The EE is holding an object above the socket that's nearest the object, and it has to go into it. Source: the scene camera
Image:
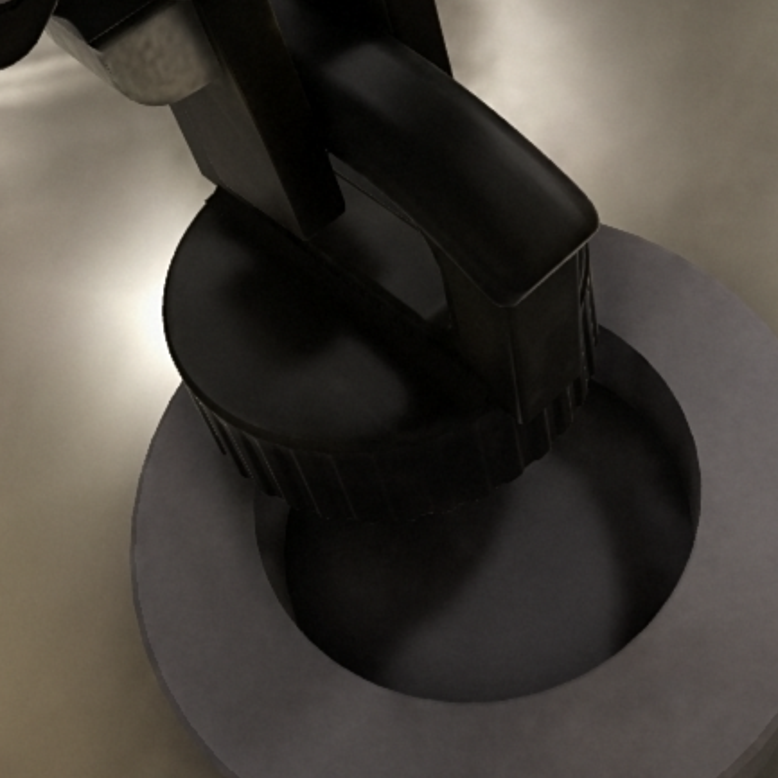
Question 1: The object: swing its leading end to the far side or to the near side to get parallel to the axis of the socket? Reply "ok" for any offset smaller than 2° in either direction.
ok
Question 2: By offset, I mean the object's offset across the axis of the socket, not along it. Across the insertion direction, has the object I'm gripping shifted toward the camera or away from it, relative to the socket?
It has shifted away from the camera.
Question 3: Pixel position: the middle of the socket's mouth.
[471, 474]
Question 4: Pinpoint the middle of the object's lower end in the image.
[395, 341]
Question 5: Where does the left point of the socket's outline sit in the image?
[255, 534]
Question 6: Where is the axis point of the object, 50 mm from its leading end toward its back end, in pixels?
[332, 129]
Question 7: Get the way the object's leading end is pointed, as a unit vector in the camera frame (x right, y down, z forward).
[0.15, 0.61, 0.78]
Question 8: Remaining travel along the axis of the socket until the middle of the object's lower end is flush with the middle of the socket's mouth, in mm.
1.9 mm
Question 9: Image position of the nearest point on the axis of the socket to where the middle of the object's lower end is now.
[470, 469]
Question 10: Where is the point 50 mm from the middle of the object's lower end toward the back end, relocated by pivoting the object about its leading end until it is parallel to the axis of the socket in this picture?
[333, 135]
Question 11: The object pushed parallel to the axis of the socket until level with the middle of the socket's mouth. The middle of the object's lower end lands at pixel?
[397, 348]
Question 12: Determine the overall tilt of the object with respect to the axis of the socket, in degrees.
1°
